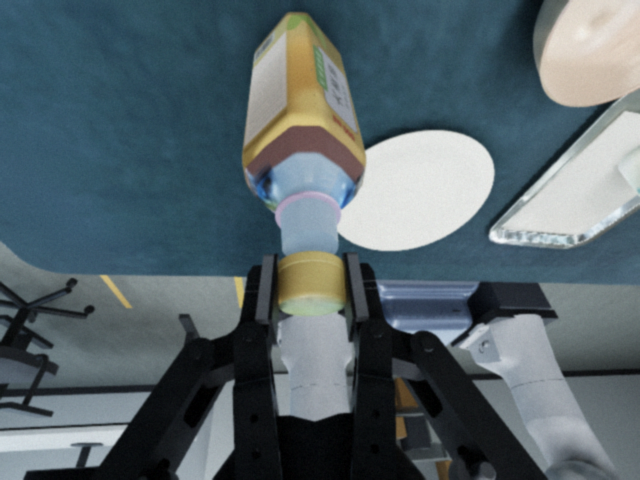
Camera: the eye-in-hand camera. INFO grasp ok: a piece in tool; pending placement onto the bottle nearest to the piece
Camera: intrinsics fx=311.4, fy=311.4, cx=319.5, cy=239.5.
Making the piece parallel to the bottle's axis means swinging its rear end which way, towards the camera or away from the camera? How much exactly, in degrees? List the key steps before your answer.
If it were straight, the piece would be seen about 57° from end-on
It's seen about 65° from end-on
Its rear end leans 65 - 57 = 8° away from the camera, so its leading end points towards the camera
So: 8° towards
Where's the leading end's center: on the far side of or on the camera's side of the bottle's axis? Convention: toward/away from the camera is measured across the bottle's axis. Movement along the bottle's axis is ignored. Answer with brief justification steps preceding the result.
Leading end at [310, 265], bottle at [310, 247]
Gap along the axis ≈ 4.2 mm
Pushed straight on, it lands at [310, 258]
Its miss has a component of 10.9 px away from the camera
Scale that way ≈ 1.18 px/mm
Offset = 10.9 / 1.18 = 9.2 mm
So: Far side
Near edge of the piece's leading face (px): [309, 250]
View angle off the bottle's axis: 54°
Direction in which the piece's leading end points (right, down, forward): [-0.05, -0.87, 0.50]
